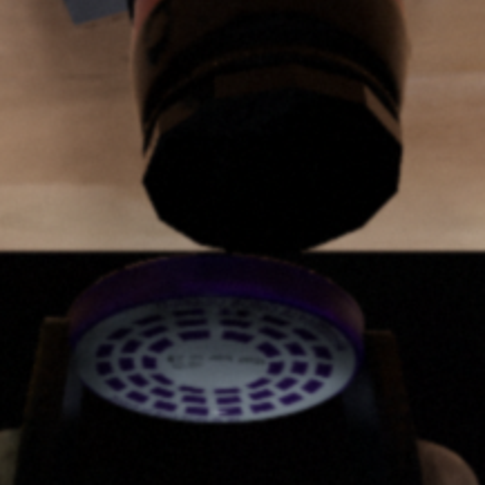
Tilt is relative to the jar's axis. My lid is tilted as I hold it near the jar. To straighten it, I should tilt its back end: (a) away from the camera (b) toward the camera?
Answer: a
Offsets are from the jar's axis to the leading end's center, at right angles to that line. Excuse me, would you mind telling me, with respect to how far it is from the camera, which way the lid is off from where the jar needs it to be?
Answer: Too far from the camera
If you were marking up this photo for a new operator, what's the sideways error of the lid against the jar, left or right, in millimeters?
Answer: Left, 13.8 mm
